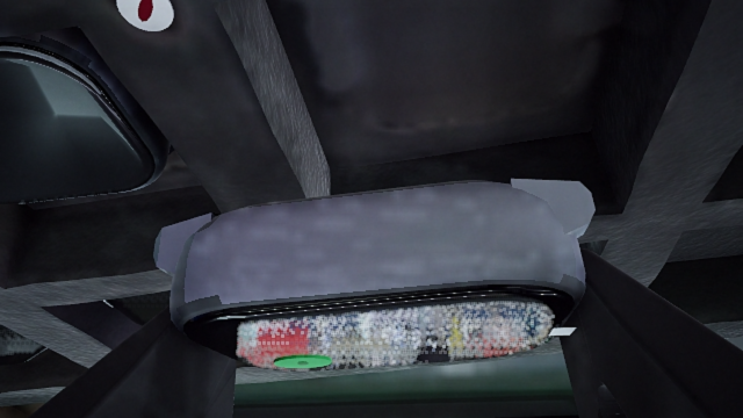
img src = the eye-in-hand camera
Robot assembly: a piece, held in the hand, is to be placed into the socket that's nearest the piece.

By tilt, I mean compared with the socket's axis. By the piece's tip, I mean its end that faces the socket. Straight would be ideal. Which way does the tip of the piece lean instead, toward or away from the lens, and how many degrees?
Toward the lens, 8°
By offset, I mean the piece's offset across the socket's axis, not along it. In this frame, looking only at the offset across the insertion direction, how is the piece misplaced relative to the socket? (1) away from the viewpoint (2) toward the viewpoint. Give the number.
2
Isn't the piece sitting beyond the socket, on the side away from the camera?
No
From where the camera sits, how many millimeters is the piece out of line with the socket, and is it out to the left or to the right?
14.9 mm, to the left
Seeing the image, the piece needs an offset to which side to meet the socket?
The right
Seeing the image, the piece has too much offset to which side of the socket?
The left
